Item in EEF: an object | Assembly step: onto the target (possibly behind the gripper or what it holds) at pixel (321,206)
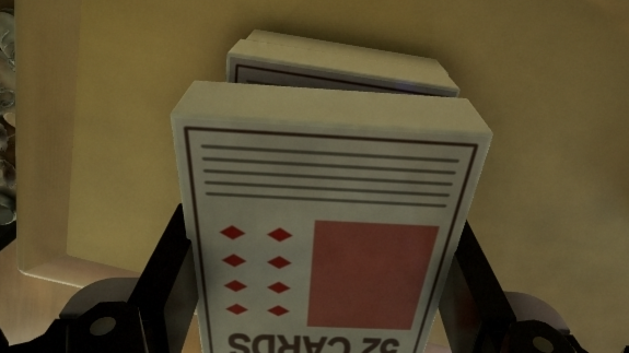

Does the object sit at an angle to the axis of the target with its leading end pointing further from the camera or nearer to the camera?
Nearer

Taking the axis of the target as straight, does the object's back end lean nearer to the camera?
No

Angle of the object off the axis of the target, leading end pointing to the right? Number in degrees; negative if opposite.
-1.1

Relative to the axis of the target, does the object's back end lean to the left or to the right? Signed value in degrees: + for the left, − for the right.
-1.1

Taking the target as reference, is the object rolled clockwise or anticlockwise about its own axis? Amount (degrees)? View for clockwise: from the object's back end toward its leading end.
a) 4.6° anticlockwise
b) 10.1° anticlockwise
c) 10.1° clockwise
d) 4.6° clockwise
a

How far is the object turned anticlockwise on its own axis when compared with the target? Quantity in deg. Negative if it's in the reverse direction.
+4.6

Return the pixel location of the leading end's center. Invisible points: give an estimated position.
x=320, y=232

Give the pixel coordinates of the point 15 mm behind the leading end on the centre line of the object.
x=320, y=271

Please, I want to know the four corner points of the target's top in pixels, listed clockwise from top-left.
x=225, y=50, x=463, y=88, x=390, y=316, x=214, y=296

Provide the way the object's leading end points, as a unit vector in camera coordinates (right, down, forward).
[-0.02, -0.52, 0.85]

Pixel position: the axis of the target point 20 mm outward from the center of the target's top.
x=320, y=247

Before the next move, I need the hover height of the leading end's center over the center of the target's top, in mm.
13.9 mm

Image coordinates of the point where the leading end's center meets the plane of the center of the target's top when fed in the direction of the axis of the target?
x=321, y=205
